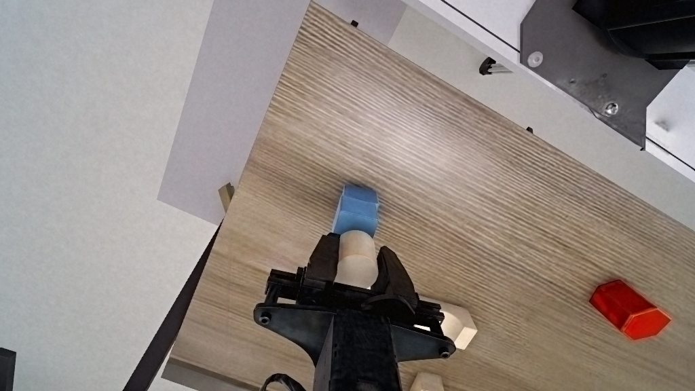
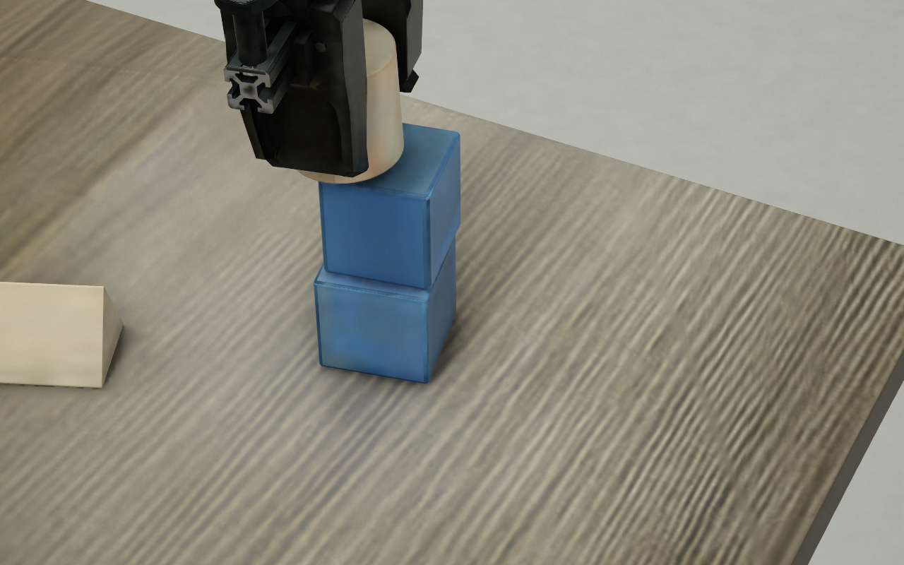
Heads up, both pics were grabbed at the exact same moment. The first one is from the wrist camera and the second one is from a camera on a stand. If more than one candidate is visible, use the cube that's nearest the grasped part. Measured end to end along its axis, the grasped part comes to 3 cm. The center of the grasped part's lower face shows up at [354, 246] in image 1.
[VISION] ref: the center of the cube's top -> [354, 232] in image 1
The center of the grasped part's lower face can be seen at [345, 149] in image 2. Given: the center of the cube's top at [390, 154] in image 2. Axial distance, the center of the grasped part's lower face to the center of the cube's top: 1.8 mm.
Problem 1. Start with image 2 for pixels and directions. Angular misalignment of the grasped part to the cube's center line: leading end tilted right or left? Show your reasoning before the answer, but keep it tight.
Leading end at [345, 149]
10 mm back along its center line: [342, 116]
If it were straight, that would be at [344, 116]
The difference has a component of 1.7 px left
At about 4.11 px/mm, that's 1.7 / 4.11 = 0.4 mm
Its rear end leans asin(0.4 / 10) = 2° that way, so its leading end points right
Final answer: right

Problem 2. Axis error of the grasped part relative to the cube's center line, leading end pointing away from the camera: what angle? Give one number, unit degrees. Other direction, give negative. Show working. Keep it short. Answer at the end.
Leading end at [345, 149]
10 mm back along its center line: [342, 116]
If it were straight, that would be at [344, 116]
The difference has a component of 0.1 px towards the camera
At about 2.34 px/mm, that's 0.1 / 2.34 = 0.0 mm
Its rear end leans asin(0.0 / 10) = 0° that way
Final answer: 0

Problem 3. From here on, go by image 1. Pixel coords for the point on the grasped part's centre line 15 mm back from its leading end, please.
[355, 259]

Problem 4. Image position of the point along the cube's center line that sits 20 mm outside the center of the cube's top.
[354, 247]

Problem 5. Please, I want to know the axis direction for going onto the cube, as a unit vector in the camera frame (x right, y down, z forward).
[0.01, -0.38, 0.92]

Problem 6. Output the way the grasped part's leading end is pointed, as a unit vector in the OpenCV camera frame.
[0.00, -0.42, 0.91]

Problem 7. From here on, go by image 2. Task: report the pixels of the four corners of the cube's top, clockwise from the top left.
[354, 112], [462, 130], [428, 198], [315, 179]

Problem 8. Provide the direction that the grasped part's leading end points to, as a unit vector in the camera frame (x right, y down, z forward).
[0.05, 0.76, 0.64]

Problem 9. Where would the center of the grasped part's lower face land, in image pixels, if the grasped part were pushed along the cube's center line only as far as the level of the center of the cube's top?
[346, 155]

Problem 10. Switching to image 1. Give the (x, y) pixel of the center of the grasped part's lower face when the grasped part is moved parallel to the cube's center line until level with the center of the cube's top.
[354, 245]
